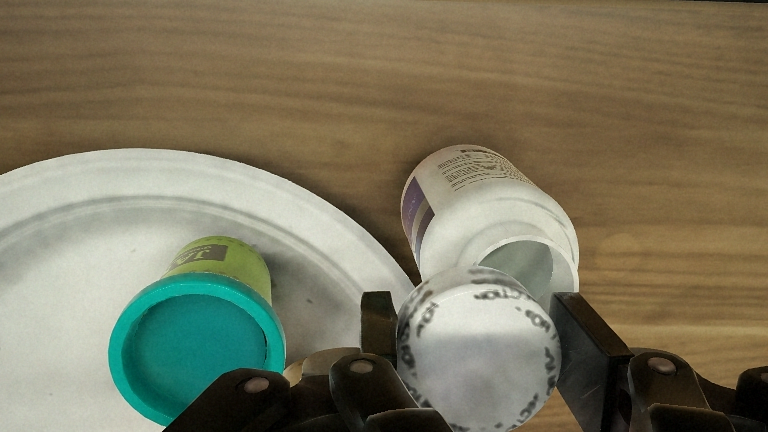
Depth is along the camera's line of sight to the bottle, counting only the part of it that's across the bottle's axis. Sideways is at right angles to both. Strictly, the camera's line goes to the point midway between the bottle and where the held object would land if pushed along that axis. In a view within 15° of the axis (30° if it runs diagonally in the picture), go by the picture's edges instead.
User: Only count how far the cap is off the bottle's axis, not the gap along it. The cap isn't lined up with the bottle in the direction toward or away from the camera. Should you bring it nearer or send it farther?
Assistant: Nearer

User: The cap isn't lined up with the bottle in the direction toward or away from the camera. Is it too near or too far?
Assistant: Too far

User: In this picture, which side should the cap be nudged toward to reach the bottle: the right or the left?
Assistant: It should be nudged toward the right.

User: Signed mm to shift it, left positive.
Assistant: -17.6 mm

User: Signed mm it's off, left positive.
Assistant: 17.6 mm

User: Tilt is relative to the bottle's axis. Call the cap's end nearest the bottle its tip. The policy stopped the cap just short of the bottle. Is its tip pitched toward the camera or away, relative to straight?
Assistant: Its tip is pitched away from the camera.

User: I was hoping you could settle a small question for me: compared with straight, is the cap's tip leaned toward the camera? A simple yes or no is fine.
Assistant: No

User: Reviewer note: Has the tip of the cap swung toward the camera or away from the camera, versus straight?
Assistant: The tip has swung 4.8° away from the camera.
